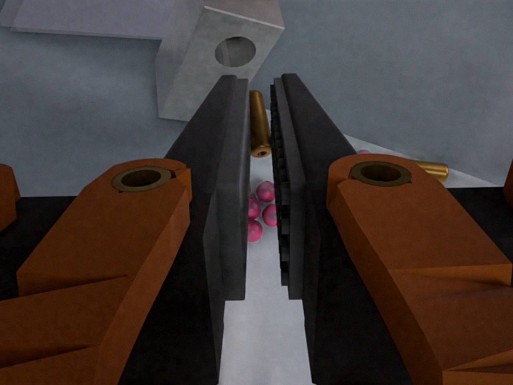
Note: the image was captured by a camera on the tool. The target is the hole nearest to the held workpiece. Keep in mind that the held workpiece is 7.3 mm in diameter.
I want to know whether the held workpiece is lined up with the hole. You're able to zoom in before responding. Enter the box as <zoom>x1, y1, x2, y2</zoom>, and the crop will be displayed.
<zoom>160, 0, 360, 200</zoom>
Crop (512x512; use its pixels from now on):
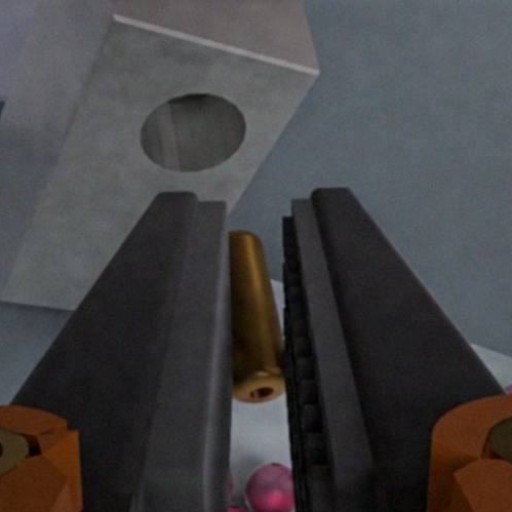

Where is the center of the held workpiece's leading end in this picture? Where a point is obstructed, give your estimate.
(231, 244)

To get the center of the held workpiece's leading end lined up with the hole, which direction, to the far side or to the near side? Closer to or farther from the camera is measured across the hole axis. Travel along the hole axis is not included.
Near side

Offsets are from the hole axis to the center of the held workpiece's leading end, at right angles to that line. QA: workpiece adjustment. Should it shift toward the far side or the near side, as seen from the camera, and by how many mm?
Near side, 2.1 mm

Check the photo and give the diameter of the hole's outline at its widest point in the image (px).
106

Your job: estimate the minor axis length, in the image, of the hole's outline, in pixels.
77

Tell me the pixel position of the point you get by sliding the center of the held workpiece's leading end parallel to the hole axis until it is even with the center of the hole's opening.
(212, 143)

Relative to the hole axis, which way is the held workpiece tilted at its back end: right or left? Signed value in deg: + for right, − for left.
1

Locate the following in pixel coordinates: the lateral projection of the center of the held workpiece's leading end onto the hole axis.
(211, 237)

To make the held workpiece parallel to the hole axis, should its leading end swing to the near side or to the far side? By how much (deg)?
4 degrees to the far side

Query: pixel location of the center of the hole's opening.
(193, 134)

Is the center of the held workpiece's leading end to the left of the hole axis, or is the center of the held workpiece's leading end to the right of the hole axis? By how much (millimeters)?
2.1 mm right

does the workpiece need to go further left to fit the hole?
yes

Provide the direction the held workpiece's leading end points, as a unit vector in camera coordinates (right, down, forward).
[-0.18, -0.93, 0.33]

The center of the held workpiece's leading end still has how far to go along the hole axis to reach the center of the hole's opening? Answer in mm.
15.6 mm

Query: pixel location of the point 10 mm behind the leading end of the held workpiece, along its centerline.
(246, 318)
